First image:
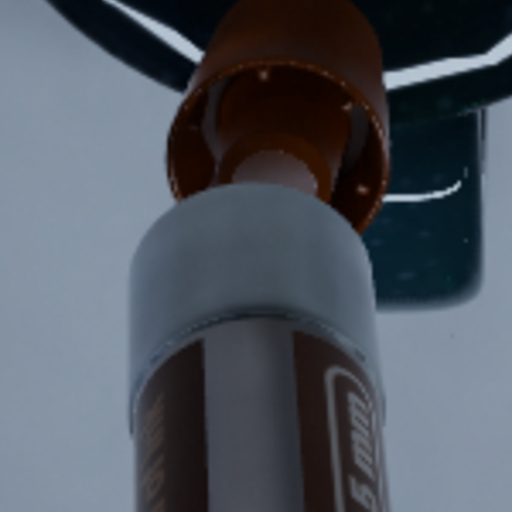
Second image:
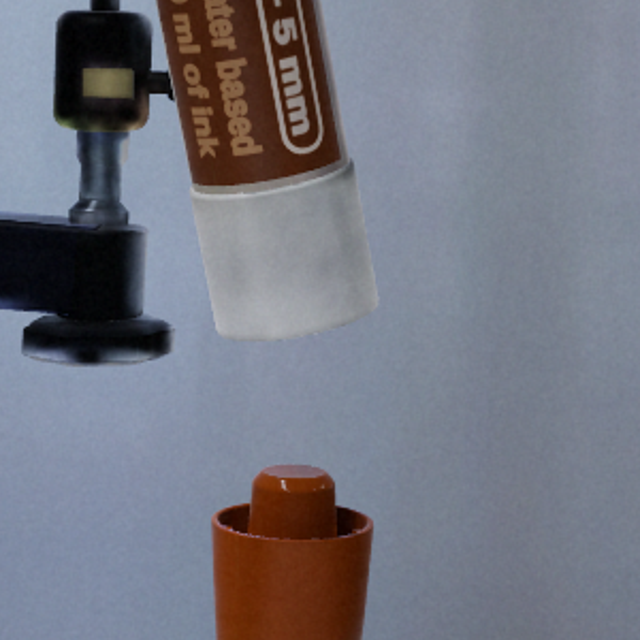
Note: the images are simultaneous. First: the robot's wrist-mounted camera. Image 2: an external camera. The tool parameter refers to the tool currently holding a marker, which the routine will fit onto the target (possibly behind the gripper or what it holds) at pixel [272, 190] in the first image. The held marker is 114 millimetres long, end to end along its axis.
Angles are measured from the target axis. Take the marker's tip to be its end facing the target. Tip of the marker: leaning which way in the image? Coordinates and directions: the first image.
Left

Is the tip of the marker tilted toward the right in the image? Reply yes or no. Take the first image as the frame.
no

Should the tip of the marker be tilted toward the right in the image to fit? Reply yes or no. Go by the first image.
yes

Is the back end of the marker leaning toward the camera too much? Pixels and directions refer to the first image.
No
